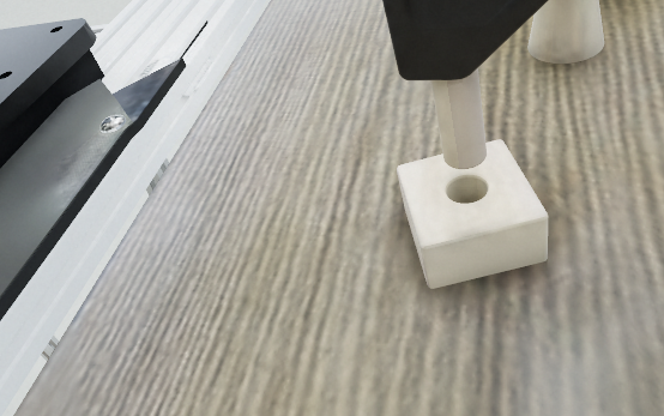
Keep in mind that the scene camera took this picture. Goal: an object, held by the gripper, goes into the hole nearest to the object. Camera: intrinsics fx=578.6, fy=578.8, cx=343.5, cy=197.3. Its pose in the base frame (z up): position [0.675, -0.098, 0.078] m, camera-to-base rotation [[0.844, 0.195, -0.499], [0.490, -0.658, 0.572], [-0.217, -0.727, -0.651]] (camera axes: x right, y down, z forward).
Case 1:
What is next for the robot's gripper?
Shift the object 8.8 mm away from the camera. Then push it straight in.

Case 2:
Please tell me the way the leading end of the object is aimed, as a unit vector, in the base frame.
[0.02, -0.02, -1.00]

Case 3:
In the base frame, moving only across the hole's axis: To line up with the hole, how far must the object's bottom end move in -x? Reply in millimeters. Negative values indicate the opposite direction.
4.1

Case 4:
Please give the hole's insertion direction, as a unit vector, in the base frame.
[0.00, 0.00, -1.00]

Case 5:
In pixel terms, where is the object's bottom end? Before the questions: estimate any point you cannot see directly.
[465, 157]

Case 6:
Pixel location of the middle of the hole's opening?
[466, 187]

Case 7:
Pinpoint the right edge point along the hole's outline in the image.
[487, 185]

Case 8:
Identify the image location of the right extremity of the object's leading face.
[487, 154]

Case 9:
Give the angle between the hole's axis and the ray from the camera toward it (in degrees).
48.0

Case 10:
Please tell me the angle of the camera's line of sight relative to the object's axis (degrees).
52.3

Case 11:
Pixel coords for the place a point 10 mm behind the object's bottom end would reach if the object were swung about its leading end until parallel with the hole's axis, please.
[461, 117]

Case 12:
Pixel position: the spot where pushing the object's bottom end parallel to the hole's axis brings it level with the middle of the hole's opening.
[471, 213]

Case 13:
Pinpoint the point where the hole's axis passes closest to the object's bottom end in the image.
[460, 132]
